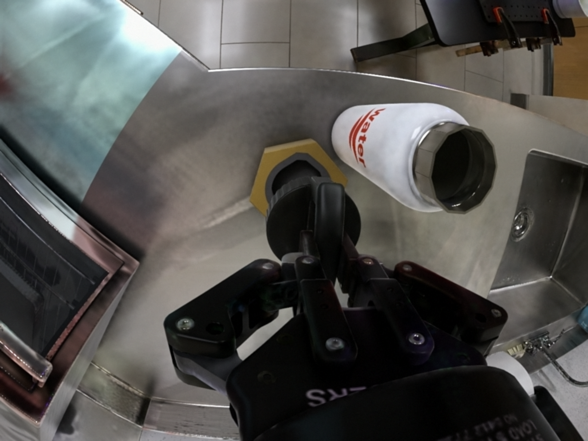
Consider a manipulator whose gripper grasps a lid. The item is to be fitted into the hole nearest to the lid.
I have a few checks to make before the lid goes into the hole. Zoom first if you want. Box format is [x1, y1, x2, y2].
[210, 70, 430, 290]
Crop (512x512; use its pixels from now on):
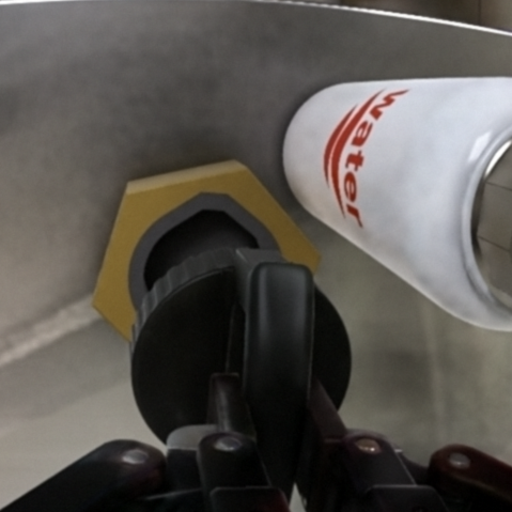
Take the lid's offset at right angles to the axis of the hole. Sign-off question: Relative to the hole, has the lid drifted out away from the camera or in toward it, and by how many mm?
In toward the camera, 17 mm
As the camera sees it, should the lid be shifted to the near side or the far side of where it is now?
the far side
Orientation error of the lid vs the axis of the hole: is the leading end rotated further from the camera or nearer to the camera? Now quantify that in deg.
0°
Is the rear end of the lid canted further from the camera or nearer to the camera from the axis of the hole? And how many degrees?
0°
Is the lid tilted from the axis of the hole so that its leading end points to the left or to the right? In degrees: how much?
0°
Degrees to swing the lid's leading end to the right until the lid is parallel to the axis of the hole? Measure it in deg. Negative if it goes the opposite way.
0
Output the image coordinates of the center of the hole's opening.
(207,280)
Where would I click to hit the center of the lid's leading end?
(234,348)
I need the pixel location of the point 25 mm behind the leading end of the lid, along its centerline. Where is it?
(246,380)
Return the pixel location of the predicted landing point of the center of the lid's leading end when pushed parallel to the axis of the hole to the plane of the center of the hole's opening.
(198,251)
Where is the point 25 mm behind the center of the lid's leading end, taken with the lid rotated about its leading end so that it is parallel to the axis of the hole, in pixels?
(245,379)
